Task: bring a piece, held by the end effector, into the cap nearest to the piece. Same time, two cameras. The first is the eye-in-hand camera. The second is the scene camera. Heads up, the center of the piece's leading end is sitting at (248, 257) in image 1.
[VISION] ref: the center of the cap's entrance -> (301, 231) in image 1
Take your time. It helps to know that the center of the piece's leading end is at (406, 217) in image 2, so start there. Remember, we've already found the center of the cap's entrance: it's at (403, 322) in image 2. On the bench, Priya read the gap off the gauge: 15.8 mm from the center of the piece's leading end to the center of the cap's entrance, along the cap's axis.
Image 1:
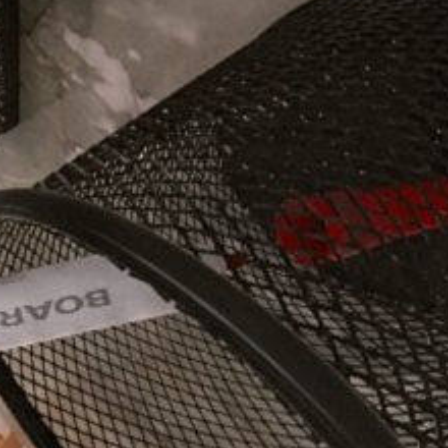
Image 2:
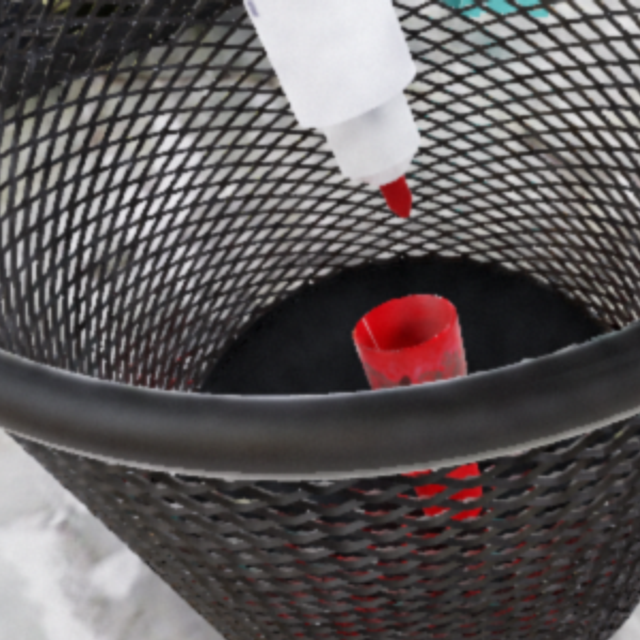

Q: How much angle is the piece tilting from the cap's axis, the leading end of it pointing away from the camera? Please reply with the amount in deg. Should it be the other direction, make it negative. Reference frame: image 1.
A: -8

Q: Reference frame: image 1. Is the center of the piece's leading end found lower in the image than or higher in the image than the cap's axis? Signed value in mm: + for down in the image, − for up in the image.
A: +2.8

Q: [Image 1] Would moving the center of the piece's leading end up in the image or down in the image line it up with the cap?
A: Up

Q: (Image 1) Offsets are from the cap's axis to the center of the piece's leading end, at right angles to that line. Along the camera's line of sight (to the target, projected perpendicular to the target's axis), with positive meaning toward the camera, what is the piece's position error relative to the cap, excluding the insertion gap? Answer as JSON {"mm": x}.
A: {"mm": 4.4}
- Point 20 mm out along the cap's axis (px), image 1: (210, 251)
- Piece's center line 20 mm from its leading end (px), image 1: (145, 280)
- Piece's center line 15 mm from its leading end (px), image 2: (357, 97)
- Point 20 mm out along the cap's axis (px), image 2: (365, 180)
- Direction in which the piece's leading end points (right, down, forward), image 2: [0.39, 0.74, 0.55]
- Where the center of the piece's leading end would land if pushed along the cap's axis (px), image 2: (434, 329)
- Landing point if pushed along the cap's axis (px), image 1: (322, 241)
